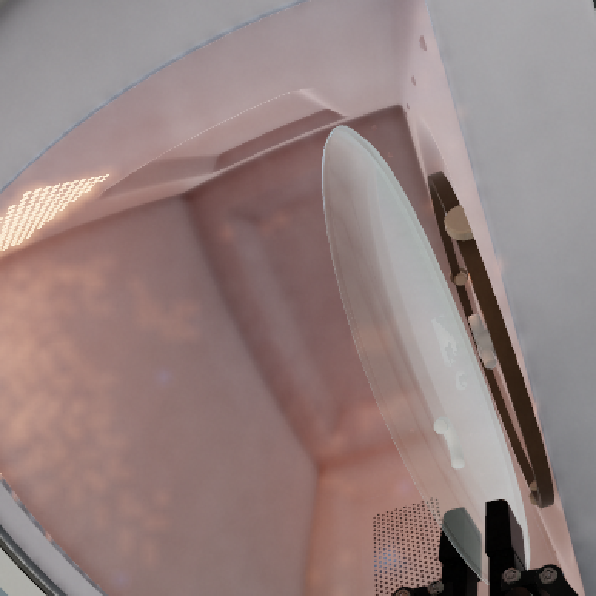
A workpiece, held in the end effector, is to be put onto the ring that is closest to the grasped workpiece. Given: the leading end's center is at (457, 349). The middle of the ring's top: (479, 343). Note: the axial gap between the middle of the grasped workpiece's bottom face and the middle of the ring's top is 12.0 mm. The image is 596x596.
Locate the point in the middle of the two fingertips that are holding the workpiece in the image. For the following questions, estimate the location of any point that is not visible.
(483, 509)
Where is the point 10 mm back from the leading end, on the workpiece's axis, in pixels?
(439, 356)
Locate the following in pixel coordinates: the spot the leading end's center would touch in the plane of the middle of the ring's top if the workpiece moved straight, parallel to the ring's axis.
(480, 342)
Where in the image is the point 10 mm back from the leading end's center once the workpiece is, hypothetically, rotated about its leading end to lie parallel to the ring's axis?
(439, 355)
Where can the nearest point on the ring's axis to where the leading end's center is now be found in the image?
(458, 350)
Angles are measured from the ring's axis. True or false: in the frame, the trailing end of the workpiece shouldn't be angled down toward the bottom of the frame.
True
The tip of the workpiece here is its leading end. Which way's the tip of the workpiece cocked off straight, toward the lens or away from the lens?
Toward
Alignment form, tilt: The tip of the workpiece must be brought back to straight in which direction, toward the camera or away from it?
The tip must be brought back 6° away from the camera.
